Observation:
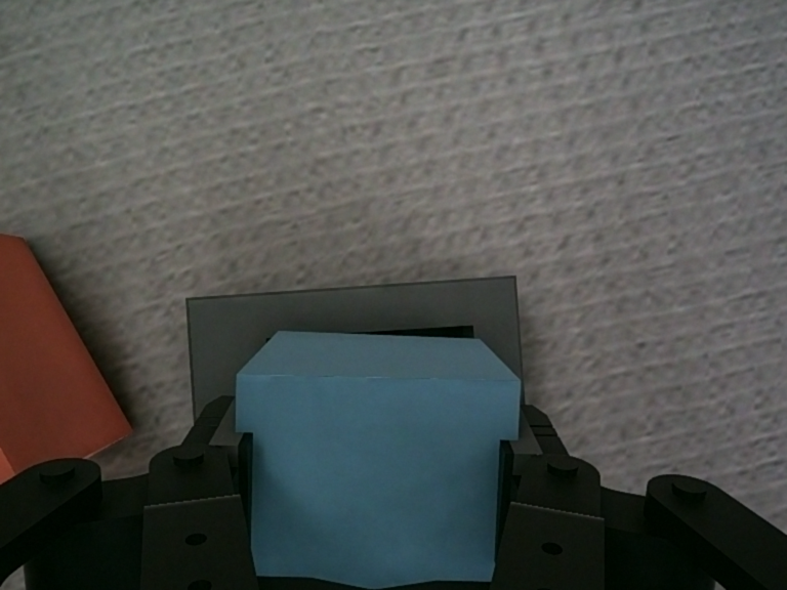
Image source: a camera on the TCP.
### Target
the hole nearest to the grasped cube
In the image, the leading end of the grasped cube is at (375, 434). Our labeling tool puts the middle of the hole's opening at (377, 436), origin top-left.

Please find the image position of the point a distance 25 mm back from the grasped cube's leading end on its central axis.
(375, 467)
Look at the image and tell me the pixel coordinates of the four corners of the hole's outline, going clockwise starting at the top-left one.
(265, 338), (473, 323), (488, 533), (279, 550)
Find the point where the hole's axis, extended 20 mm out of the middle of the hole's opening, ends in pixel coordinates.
(377, 452)
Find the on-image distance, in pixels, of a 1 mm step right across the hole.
3.9
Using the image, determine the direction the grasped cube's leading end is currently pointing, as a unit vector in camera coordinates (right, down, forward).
[-0.02, -0.08, 1.00]
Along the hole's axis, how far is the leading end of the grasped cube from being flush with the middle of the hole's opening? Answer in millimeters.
Unclear from nearly end-on: about 0 to 14 mm. A side view would help.
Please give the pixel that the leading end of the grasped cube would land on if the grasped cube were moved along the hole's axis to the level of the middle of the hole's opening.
(375, 431)
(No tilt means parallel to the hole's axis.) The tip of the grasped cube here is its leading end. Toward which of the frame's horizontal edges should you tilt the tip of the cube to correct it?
Toward the bottom edge
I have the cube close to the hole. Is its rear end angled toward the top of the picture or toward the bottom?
Bottom
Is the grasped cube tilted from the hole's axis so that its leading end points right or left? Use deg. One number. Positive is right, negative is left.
1
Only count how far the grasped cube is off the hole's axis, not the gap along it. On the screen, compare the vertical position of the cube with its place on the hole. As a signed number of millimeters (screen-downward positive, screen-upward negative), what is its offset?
-1.3 mm
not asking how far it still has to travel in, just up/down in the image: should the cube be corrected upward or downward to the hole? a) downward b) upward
a
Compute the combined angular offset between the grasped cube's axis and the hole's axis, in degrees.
6°
